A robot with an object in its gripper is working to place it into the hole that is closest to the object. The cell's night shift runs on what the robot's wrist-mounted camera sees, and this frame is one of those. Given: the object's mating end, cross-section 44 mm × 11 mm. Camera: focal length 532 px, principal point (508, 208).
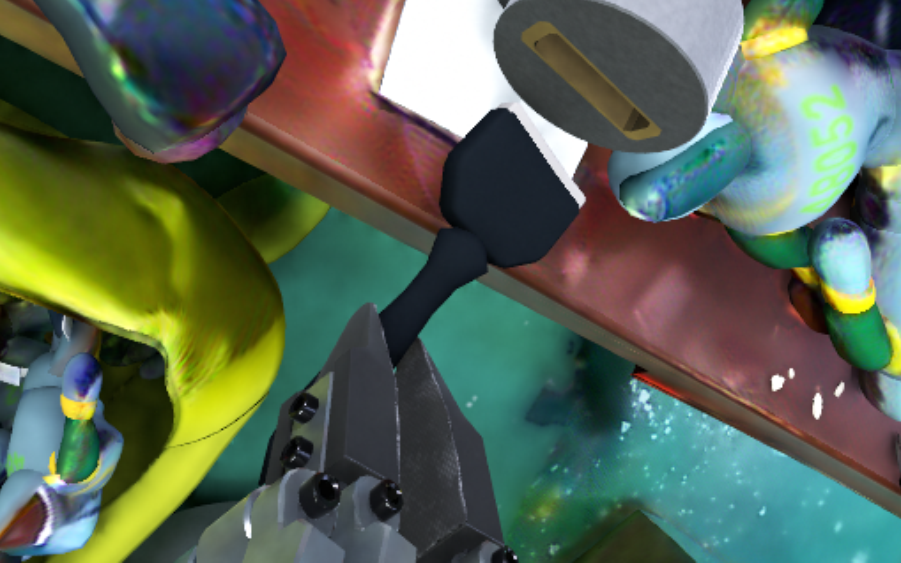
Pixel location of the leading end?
(546, 152)
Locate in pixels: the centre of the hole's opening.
(592, 86)
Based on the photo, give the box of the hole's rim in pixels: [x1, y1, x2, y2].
[530, 30, 653, 132]
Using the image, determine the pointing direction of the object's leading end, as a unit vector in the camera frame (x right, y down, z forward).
[0.62, -0.71, 0.33]
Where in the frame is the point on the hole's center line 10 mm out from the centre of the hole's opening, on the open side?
(580, 110)
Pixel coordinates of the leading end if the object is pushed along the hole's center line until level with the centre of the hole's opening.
(580, 89)
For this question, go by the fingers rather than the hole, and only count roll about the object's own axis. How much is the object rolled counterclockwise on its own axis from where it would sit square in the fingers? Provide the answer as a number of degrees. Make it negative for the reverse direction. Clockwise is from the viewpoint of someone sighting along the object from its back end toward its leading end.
-1
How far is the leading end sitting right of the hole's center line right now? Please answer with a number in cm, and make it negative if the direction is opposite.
-0.31
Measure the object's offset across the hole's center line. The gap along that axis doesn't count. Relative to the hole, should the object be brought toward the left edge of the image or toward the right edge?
It should be brought toward the right edge.
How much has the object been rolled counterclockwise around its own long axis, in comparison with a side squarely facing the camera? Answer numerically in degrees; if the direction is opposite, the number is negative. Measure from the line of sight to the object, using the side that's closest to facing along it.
-28
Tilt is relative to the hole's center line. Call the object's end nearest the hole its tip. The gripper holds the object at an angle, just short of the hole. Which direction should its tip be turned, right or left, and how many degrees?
Left, 12 degrees
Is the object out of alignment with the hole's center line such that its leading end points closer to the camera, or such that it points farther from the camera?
farther
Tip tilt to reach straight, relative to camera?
2° toward the camera.
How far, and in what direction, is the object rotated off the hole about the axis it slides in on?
9 degrees clockwise
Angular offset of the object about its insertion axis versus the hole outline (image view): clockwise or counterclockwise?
clockwise
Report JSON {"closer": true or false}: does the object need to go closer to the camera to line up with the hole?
{"closer": true}
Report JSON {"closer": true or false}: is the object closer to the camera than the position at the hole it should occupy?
{"closer": false}
